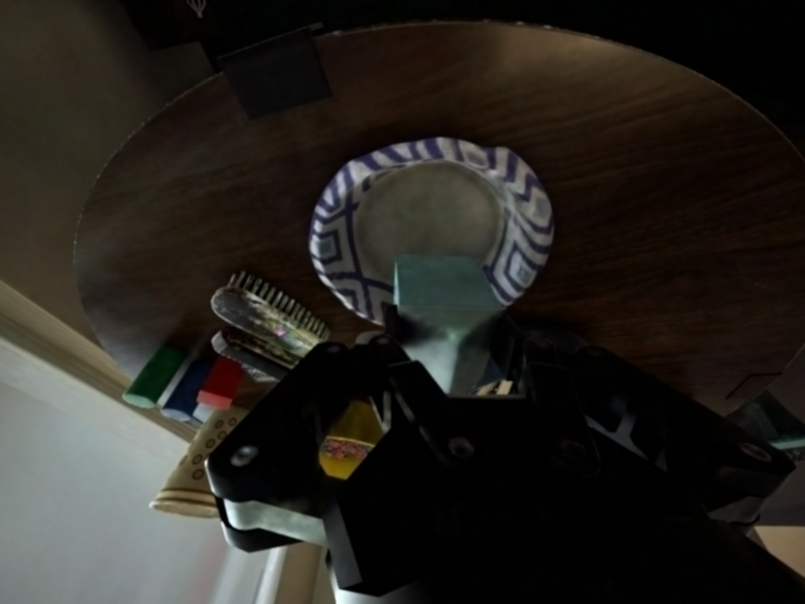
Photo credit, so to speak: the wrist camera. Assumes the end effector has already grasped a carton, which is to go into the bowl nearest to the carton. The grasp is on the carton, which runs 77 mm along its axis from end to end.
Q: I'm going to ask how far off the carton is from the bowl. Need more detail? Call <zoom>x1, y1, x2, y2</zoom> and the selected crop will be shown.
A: <zoom>200, 0, 660, 460</zoom>
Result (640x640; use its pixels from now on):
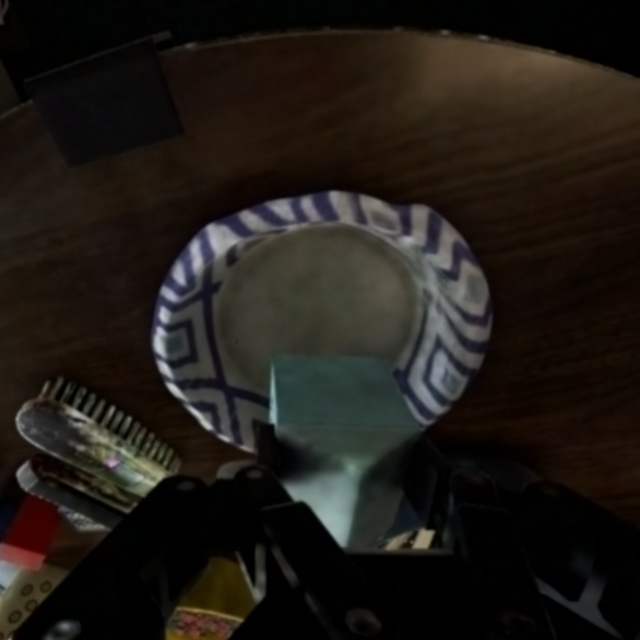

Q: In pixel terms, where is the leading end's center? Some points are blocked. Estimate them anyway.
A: (322, 401)

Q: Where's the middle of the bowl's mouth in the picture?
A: (316, 363)

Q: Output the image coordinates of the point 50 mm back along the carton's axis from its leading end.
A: (337, 474)

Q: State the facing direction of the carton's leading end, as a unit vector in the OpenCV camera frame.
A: [-0.04, -0.59, 0.80]

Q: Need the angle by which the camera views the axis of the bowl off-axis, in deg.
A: 38 degrees

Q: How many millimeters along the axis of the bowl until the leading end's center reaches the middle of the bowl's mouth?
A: 6.1 mm

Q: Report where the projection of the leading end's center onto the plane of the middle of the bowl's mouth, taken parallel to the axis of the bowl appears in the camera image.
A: (322, 393)

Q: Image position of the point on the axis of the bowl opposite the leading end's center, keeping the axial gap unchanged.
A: (316, 371)

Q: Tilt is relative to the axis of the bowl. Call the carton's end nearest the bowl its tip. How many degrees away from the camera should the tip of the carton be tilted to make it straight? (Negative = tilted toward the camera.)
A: -8°

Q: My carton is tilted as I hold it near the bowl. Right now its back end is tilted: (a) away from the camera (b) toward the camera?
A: b

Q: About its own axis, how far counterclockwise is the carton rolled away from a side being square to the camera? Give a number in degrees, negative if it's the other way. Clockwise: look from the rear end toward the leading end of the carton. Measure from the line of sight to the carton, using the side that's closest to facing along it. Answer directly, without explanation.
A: -15

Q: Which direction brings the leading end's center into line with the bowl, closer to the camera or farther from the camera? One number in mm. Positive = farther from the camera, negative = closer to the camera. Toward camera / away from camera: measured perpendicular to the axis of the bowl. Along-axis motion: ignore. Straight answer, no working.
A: -18.4

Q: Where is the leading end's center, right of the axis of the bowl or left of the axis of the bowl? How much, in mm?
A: Right, 2.5 mm
